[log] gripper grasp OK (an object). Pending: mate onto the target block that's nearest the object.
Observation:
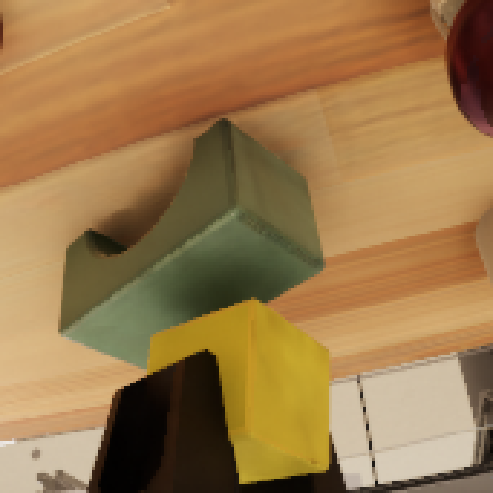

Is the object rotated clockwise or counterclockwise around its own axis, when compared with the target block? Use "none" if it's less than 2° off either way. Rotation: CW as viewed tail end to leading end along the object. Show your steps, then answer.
Across its leading end, its midline runs from (193,356) to (295,323)
Matched to the target block, that would run from (196,358) to (292,321)
So it's rolled about 5° clockwise
Answer: clockwise

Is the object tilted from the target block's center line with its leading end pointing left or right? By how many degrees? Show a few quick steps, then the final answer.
Leading end at (241,340)
20 mm back along its center line: (237,425)
If it were straight, that would be at (248,423)
The difference has a component of 11.0 px left
At about 4.77 px/mm, that's 11.0 / 4.77 = 2.3 mm
Its tail end leans asin(2.3 / 20) = 7° that way, so its leading end points right
Answer: 7° right

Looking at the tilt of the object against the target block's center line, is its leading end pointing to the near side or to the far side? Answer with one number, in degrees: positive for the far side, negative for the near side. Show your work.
If it were straight, the object would be seen about 60° from end-on
It's seen about 63° from end-on
Its tail end leans 63 - 60 = 3° to the far side, so its leading end points to the near side
Answer: -3

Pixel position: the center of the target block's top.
(183,306)

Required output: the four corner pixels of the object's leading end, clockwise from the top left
(149,332), (254,294), (331,348), (231,377)

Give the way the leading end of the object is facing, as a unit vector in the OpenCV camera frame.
[0.09, -0.86, 0.50]

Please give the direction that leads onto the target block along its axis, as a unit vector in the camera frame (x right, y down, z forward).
[-0.02, -0.82, 0.57]

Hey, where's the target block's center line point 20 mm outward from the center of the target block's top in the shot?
(185,384)

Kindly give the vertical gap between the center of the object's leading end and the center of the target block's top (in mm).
8.8

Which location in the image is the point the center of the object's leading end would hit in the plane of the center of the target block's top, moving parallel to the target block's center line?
(238,308)

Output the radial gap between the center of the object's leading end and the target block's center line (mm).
12.9
